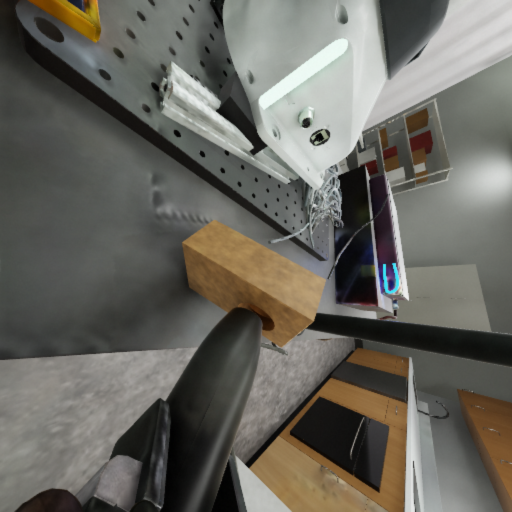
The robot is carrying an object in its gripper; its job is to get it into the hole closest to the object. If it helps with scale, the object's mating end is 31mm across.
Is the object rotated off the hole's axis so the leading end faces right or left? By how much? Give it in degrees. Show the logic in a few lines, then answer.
Leading end at x=247, y=316
50 mm back along its center line: x=209, y=397
If it were straight, that would be at x=200, y=391
The difference has a component of 10.8 px right
At about 1.88 px/mm, that's 10.8 / 1.88 = 5.7 mm
Its rear end leans asin(5.7 / 50) = 7° that way, so its leading end points left
Final answer: Left, 7°
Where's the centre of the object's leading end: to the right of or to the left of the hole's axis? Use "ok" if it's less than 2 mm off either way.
Left
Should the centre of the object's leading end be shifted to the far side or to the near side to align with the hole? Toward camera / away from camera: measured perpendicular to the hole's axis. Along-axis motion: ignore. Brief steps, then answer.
Leading end at x=247, y=316, hole at x=255, y=317
Gap along the axis ≈ 4.3 mm
Pushed straight in, it lands at x=250, y=311
Its miss has a component of 1.6 px to the near side
Scale that way ≈ 0.58 px/mm
Offset = 1.6 / 0.58 = 2.8 mm
Final answer: Far side
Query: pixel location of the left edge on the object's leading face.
x=232, y=308
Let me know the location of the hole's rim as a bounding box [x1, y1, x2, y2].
[237, 302, 274, 330]
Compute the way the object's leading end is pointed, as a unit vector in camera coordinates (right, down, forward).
[0.36, -0.62, 0.69]
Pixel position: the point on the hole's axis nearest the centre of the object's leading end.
x=252, y=322
